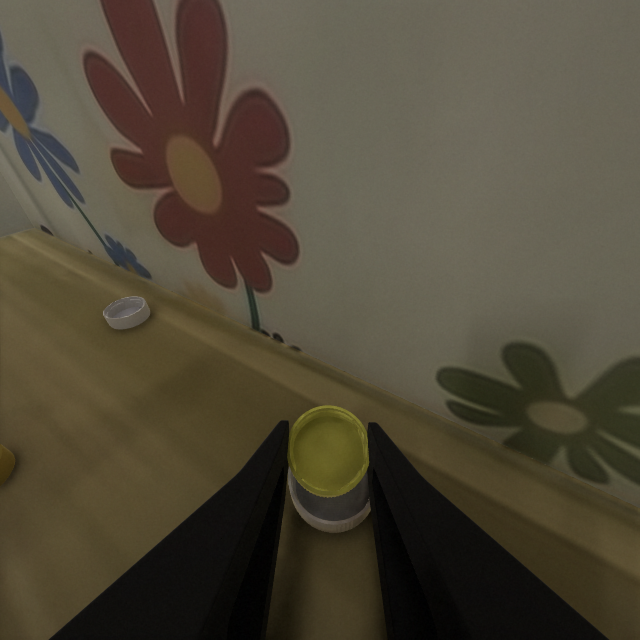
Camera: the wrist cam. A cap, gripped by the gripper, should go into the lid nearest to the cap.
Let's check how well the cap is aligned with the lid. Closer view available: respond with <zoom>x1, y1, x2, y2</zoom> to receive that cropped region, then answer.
<zoom>240, 370, 440, 570</zoom>
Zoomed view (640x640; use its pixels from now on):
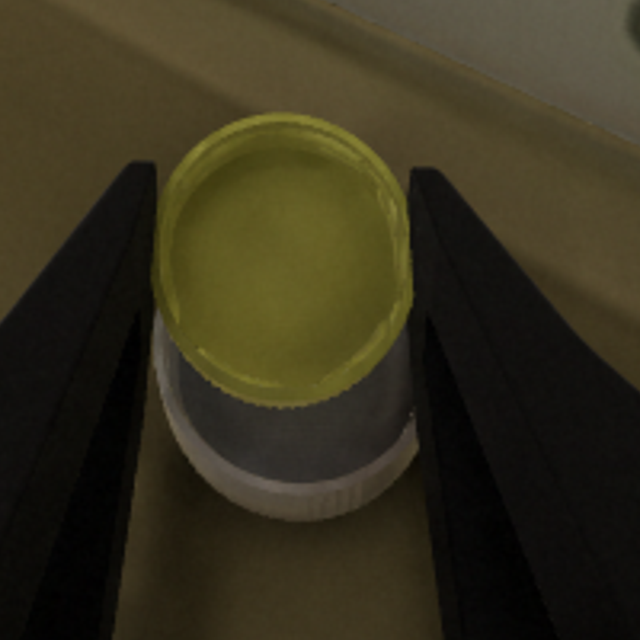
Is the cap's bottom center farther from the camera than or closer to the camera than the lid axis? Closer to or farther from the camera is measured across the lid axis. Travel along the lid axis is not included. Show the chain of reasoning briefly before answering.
Bottom at [281, 265], lid at [297, 326]
Gap along the axis ≈ 23.7 mm
Pushed straight in, it lands at [283, 352]
Its miss has a component of 25.9 px closer to the camera
Scale that way ≈ 7.6 px/mm
Offset = 25.9 / 7.6 = 3.4 mm
Final answer: Closer
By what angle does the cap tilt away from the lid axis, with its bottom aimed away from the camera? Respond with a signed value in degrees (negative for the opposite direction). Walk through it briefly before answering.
If it were straight, the cap would be seen about 27° from end-on
It's seen about 11° from end-on
Its top leans 27 - 11 = 16° closer to the camera, so its bottom points farther from the camera
Final answer: 16
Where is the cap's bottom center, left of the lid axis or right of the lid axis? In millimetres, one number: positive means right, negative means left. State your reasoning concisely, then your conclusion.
Bottom at [281, 265], lid at [297, 326]
Gap along the axis ≈ 23.7 mm
Pushed straight in, it lands at [283, 352]
Its miss has a component of 13.7 px left
Scale that way ≈ 7.31 px/mm
Offset = 13.7 / 7.31 = 1.9 mm
Final answer: -1.9
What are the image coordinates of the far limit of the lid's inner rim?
[294, 199]
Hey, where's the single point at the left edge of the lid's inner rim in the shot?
[160, 326]
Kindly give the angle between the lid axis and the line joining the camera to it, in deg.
24°
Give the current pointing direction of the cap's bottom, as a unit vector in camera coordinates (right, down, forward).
[0.00, 0.58, 0.82]
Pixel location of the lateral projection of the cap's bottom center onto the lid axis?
[296, 238]
